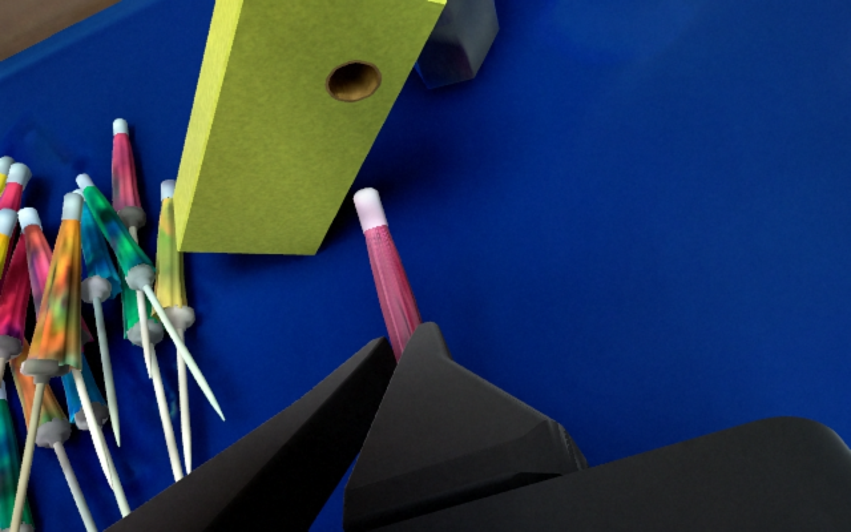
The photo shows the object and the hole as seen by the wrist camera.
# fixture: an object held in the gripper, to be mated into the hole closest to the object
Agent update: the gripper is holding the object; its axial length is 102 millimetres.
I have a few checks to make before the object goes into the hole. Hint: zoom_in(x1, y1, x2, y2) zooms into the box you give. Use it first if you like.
zoom_in(230, 0, 540, 310)
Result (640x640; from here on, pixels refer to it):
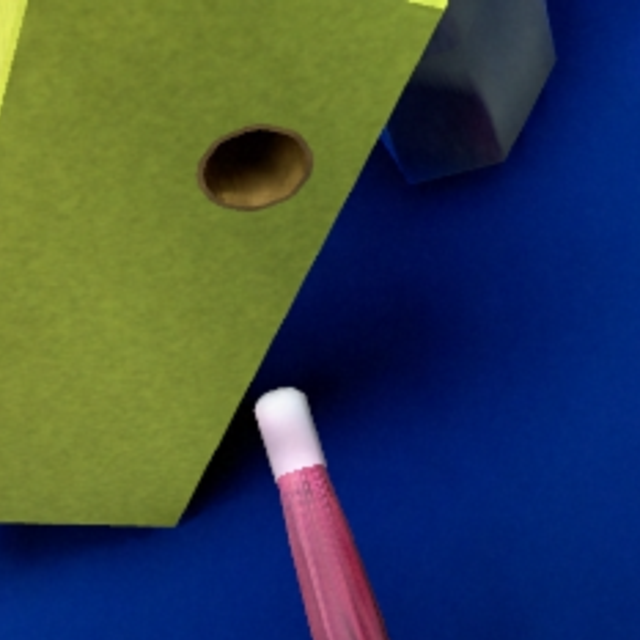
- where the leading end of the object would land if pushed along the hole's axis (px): [233, 205]
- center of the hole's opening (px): [255, 169]

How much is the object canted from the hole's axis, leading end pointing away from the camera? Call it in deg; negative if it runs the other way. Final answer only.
-20

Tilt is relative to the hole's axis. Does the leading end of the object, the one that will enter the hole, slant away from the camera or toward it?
toward

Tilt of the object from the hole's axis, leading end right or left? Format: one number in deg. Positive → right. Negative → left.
-3

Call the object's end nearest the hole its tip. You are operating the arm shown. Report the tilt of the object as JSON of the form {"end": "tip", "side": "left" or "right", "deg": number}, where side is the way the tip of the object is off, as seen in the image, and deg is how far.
{"end": "tip", "side": "left", "deg": 3}
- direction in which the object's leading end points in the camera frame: [-0.29, -0.95, 0.14]

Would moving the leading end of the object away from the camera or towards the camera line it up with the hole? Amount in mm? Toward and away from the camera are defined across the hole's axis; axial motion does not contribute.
towards, 4.4 mm

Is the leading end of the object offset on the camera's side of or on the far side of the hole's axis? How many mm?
far side, 4.4 mm
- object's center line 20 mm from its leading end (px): [336, 591]
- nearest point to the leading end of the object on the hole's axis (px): [302, 358]
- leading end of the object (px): [276, 392]
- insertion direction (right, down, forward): [-0.23, -0.85, 0.47]
